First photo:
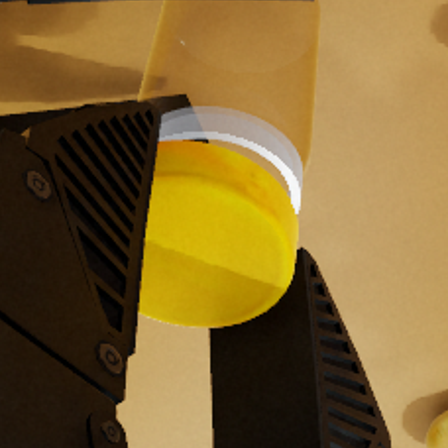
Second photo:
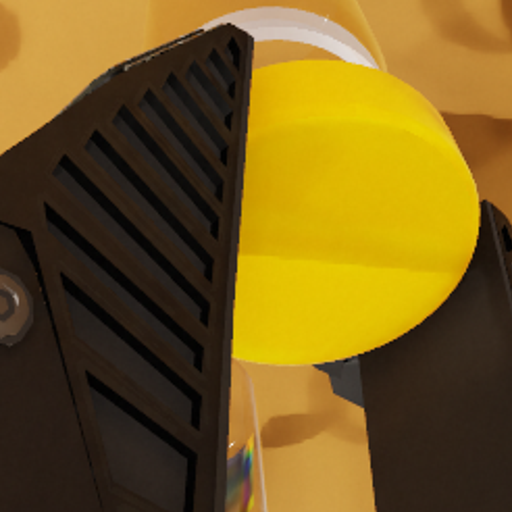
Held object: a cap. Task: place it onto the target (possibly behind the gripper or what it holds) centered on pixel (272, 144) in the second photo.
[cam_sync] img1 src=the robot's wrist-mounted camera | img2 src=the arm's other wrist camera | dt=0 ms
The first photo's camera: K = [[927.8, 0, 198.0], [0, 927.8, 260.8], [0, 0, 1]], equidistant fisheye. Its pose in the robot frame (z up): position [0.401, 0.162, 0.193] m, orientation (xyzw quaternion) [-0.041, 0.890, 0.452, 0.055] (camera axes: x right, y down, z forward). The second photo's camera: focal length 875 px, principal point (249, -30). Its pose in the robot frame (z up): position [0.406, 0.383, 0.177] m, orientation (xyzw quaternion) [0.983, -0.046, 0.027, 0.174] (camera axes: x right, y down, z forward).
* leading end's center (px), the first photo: (192, 219)
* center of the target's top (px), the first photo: (211, 193)
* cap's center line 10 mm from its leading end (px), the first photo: (184, 253)
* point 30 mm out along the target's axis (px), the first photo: (192, 310)
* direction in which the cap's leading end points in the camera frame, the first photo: [0.16, -0.72, 0.68]
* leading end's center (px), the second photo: (300, 189)
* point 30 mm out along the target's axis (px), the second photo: (296, 281)
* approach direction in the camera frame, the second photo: [-0.07, -0.34, 0.94]
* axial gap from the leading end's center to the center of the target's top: 9 mm
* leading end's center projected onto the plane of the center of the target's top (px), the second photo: (292, 154)
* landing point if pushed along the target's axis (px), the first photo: (198, 186)
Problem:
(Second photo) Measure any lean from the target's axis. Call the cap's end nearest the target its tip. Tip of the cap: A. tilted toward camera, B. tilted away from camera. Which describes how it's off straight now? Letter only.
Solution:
A
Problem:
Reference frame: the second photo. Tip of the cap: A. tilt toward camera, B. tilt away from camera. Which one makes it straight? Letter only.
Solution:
B
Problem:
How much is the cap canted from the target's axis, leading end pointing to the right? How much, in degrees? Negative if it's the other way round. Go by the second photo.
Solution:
-1
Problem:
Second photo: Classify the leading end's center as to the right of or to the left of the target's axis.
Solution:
right
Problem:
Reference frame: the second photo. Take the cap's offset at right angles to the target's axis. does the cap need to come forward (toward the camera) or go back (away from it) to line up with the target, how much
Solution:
forward, 2 mm
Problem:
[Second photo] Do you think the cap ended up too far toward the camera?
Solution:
No
